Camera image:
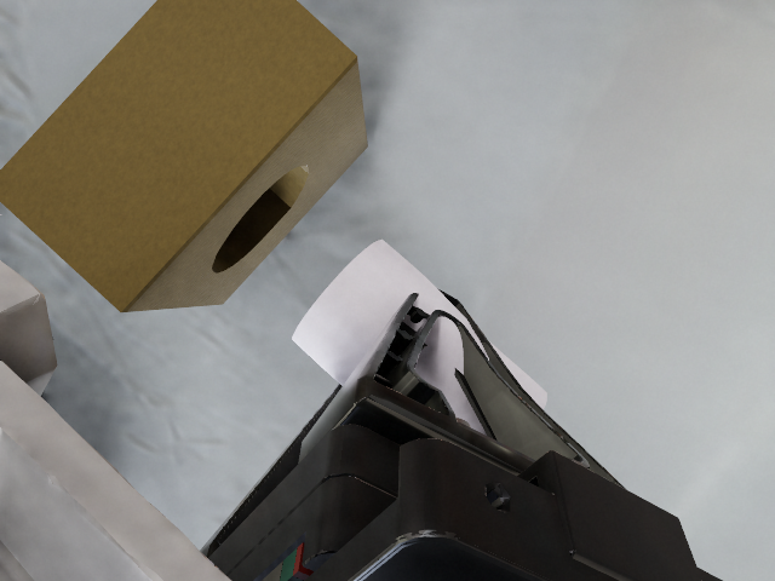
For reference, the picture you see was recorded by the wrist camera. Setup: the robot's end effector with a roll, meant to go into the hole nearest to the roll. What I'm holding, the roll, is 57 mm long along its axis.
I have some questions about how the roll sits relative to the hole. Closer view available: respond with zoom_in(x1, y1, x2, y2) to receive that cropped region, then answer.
zoom_in(120, 40, 560, 480)
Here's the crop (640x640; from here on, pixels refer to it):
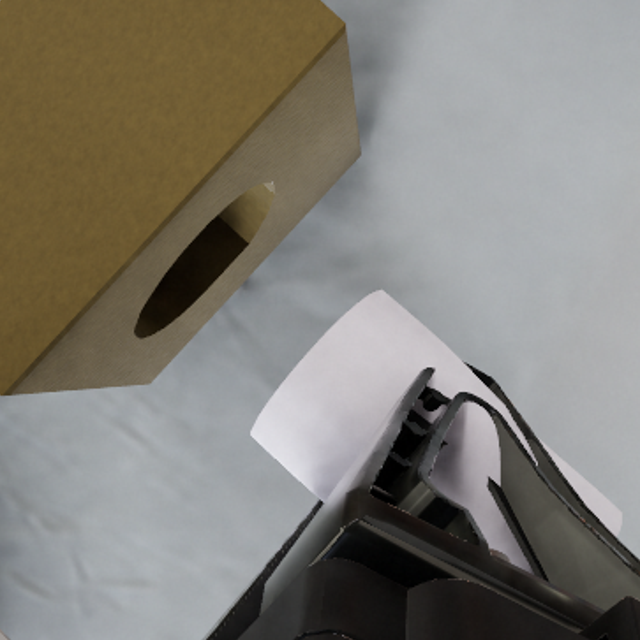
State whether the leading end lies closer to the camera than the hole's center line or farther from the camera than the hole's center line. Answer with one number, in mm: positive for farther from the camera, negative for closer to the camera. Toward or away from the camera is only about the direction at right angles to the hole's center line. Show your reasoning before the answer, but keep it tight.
Leading end at (317, 364), hole at (205, 262)
Gap along the axis ≈ 27.8 mm
Pushed straight in, it lands at (203, 259)
Its miss has a component of 3.7 px closer to the camera
Scale that way ≈ 1.15 px/mm
Offset = 3.7 / 1.15 = 3.2 mm
So: -3.2
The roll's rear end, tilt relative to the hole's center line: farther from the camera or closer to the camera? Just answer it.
closer
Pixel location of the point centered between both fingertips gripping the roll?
(411, 433)
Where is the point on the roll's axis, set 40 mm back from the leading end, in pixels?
(483, 516)
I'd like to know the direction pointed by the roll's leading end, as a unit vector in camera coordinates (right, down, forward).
[-0.74, -0.67, 0.08]
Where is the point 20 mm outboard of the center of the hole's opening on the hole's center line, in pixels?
(286, 336)
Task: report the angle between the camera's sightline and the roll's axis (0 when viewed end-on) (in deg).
82°
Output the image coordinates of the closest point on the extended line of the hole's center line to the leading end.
(318, 365)
